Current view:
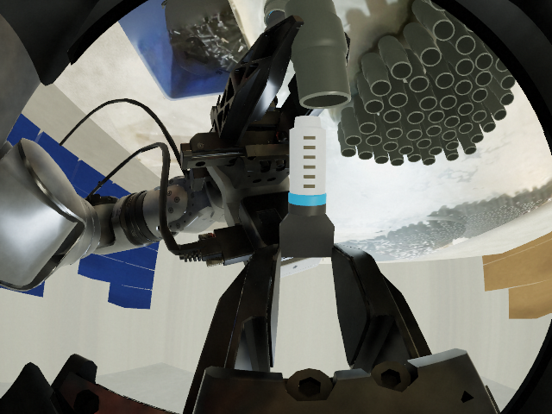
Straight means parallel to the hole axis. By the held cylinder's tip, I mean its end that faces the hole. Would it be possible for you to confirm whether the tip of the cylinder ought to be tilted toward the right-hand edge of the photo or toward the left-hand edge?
It ought to be tilted toward the left-hand edge.
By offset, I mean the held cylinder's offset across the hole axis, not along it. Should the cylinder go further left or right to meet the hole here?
right
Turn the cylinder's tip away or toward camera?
away
